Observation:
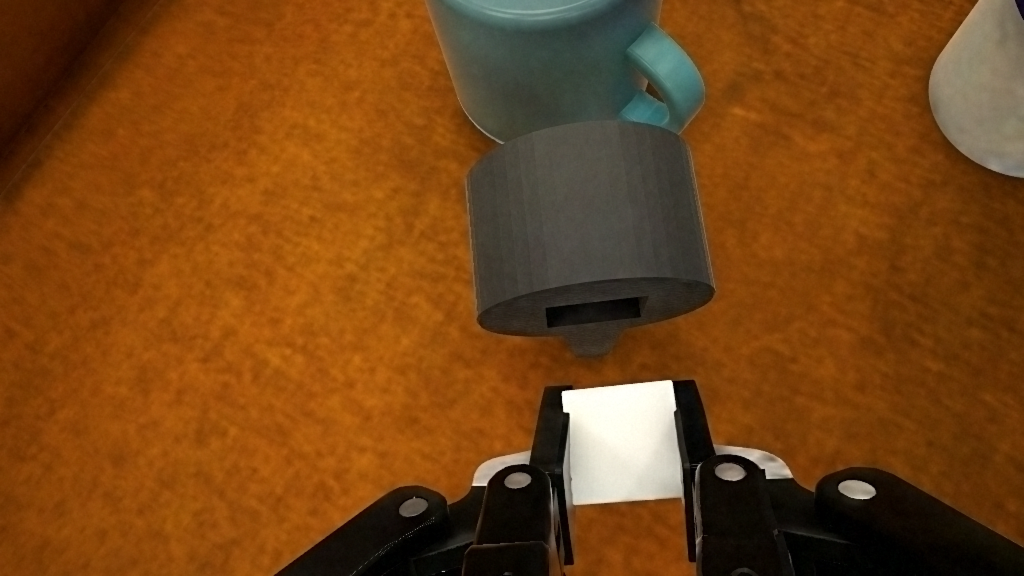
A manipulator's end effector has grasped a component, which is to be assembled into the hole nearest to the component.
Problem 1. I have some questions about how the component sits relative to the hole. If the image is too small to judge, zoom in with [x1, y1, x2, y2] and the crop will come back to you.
[410, 250, 720, 560]
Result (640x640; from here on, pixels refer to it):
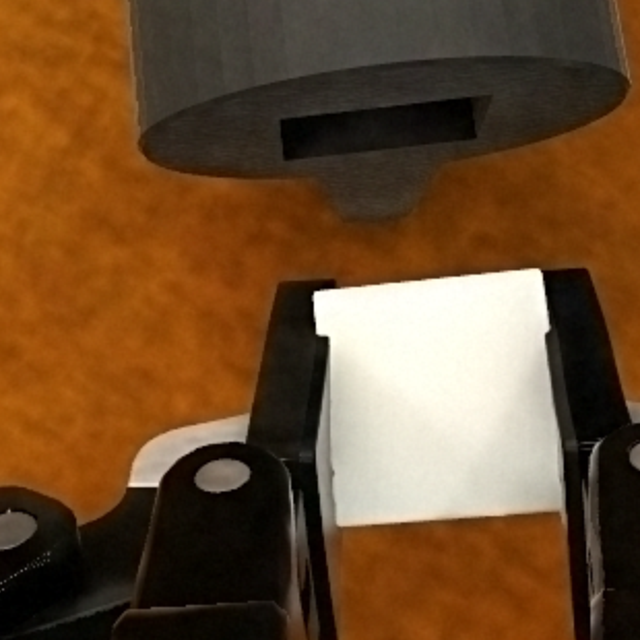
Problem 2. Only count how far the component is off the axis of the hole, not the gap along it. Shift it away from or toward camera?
Away
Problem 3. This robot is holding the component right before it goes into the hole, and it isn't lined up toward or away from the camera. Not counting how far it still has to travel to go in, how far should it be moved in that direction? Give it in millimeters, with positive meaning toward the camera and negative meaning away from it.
-2.9 mm
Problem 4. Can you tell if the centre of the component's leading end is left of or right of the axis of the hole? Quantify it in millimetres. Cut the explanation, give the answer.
right, 3.3 mm
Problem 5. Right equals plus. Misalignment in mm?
3.3 mm
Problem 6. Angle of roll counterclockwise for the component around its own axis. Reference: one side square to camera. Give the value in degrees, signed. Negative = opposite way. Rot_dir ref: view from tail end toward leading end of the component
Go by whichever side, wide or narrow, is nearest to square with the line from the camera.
2
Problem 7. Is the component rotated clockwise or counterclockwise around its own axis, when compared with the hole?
counterclockwise
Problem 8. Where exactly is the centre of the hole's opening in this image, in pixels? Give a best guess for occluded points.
x=380, y=130
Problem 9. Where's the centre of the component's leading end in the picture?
x=430, y=290
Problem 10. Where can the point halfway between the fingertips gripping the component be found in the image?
x=441, y=347
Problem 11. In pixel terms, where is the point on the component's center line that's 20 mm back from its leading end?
x=452, y=471
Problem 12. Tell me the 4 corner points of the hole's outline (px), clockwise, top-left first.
x=270, y=120, x=493, y=94, x=476, y=138, x=284, y=161
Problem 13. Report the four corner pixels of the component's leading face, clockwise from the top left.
x=311, y=291, x=541, y=267, x=535, y=289, x=337, y=309
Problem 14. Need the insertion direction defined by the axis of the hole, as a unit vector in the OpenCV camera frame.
[-0.09, -0.96, 0.25]
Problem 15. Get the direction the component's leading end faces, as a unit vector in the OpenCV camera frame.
[-0.08, -0.96, 0.26]
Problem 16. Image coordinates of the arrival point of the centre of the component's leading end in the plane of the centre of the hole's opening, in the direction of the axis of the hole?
x=407, y=121
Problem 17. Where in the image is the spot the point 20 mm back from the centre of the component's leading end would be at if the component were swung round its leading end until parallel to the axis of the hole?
x=455, y=470
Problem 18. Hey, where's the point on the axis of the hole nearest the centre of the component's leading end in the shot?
x=401, y=295
